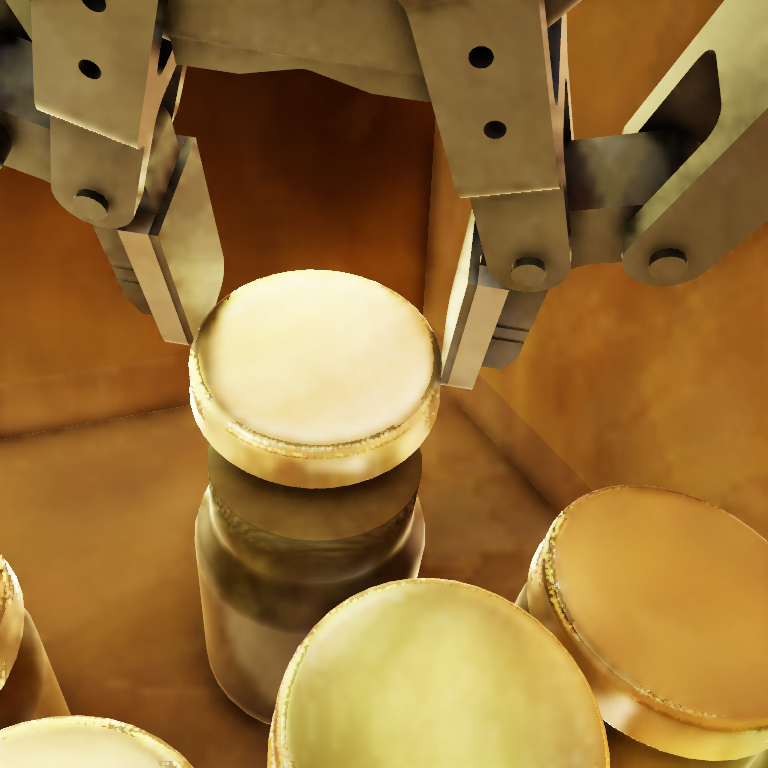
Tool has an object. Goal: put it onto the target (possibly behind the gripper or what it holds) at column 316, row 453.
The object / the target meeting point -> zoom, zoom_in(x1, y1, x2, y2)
zoom_in(150, 230, 600, 680)
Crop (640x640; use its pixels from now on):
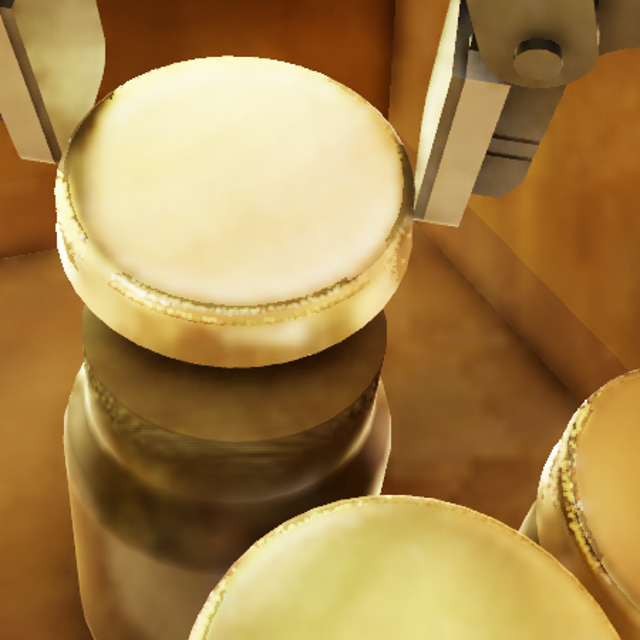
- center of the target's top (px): [237, 317]
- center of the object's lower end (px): [237, 219]
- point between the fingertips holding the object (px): [252, 123]
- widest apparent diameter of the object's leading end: 353 px
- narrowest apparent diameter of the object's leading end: 271 px
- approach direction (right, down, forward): [-0.11, 0.75, 0.65]
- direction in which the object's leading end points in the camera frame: [-0.09, 0.64, 0.76]
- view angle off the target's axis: 43 deg
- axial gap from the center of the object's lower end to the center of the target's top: 0.0082 m
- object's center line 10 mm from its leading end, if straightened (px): [240, 165]
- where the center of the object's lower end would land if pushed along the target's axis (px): [235, 260]
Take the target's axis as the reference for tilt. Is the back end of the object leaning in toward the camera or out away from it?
toward
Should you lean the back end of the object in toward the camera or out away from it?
away
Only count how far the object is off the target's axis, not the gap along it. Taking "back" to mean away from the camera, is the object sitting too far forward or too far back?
too far back
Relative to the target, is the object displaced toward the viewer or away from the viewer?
Away from the viewer
